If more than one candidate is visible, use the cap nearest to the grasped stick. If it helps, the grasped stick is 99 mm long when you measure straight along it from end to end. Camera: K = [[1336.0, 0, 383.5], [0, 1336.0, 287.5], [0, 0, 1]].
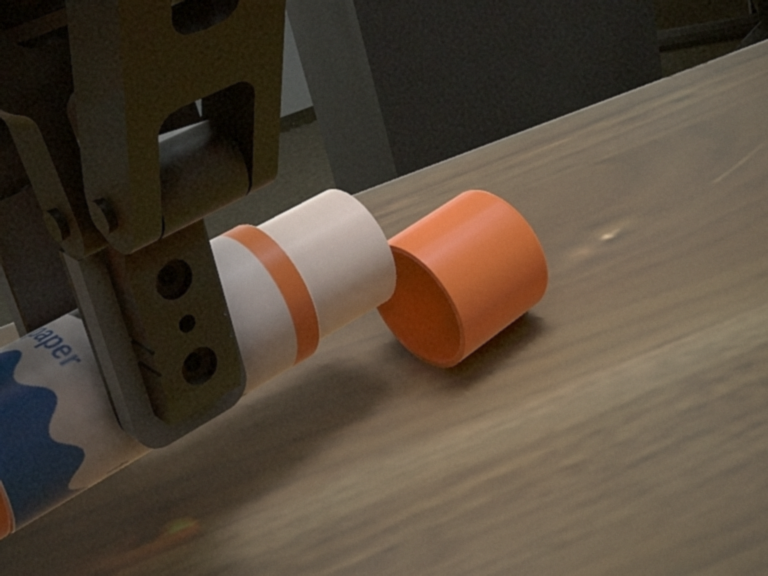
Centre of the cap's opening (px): (414, 307)
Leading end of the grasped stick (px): (354, 246)
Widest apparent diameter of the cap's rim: 127 px
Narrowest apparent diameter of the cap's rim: 62 px
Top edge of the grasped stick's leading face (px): (322, 192)
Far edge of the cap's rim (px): (388, 322)
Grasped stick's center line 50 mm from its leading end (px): (139, 365)
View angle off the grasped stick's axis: 60.9°
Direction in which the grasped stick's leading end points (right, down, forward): [0.75, -0.44, 0.49]
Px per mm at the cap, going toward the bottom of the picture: 5.1
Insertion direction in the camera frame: [0.73, -0.49, 0.48]
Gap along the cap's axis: 3.4 mm
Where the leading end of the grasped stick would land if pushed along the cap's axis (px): (367, 238)
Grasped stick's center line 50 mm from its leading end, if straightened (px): (147, 380)
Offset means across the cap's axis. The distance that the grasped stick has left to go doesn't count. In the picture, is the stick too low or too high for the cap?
It's too high in the picture.
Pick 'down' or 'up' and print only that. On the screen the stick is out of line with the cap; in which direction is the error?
up
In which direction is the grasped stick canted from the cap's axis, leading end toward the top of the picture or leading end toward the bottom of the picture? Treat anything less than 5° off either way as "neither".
neither
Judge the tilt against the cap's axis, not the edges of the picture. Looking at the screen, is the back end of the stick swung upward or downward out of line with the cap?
upward
